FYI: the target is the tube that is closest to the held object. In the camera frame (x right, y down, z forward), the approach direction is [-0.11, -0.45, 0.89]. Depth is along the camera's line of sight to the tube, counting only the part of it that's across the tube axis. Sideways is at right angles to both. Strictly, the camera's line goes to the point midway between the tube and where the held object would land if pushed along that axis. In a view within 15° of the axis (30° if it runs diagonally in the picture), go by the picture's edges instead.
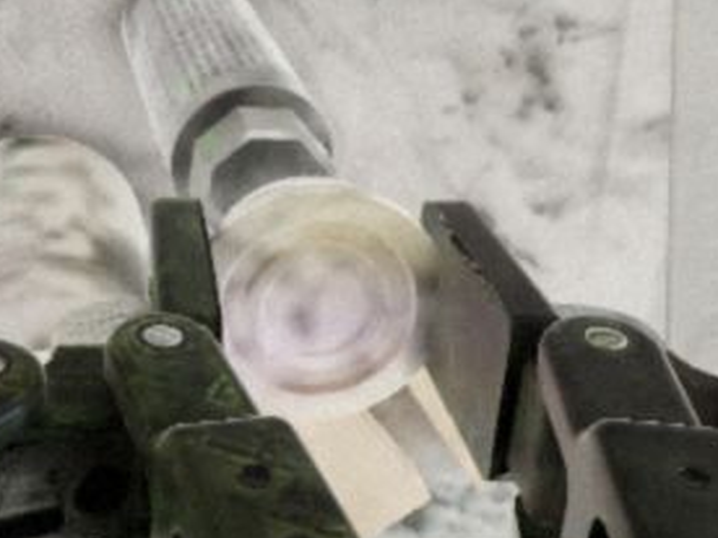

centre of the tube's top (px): (266, 191)
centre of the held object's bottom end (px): (304, 266)
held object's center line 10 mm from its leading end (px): (314, 300)
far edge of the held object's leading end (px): (341, 343)
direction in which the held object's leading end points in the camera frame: [0.02, -0.39, 0.92]
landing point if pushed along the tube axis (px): (263, 183)
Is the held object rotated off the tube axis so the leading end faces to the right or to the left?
right
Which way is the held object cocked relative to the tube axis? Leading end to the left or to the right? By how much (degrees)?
5 degrees right
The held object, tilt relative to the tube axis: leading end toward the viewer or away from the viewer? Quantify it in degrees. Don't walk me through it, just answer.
7 degrees away
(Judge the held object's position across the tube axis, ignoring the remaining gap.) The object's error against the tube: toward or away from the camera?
Toward
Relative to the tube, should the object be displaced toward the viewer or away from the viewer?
Away from the viewer
